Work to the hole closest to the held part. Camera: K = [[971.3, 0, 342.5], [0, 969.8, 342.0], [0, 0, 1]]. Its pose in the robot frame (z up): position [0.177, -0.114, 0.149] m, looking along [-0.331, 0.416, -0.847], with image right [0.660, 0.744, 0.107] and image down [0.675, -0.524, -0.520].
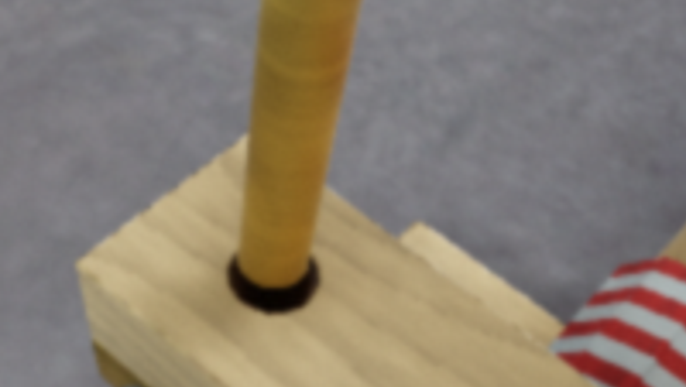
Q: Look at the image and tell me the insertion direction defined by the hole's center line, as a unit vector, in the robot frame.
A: [0.00, 0.00, -1.00]
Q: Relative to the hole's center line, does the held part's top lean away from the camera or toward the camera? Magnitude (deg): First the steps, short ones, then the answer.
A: If it were straight, the held part would be seen about 36° from end-on
It's seen about 34° from end-on
Its top leans 36 - 34 = 2° toward the camera, so its leading end points away from the camera
=> Toward, 2 deg
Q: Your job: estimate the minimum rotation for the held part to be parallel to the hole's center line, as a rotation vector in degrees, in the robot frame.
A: [0, -3, 0]
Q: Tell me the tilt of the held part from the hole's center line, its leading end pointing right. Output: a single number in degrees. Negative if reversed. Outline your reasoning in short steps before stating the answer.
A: Leading end at [271, 266]
20 mm back along its center line: [295, 103]
If it were straight, that would be at [285, 93]
The difference has a component of 11.2 px right
At about 14.88 px/mm, that's 11.2 / 14.88 = 0.8 mm
Its top leans asin(0.8 / 20) = 2° that way, so its leading end points left
=> -2
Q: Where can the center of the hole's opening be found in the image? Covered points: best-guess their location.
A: [274, 275]
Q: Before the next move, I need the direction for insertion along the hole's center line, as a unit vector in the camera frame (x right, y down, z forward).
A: [-0.11, 0.52, 0.85]
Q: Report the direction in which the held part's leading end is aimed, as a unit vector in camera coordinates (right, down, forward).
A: [-0.14, 0.48, 0.86]
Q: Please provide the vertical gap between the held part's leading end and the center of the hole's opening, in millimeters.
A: 1.2 mm
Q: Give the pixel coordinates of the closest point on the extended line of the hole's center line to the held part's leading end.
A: [274, 267]
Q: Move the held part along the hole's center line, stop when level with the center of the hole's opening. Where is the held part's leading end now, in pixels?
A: [271, 274]
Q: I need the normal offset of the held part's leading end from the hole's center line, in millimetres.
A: 0.3 mm
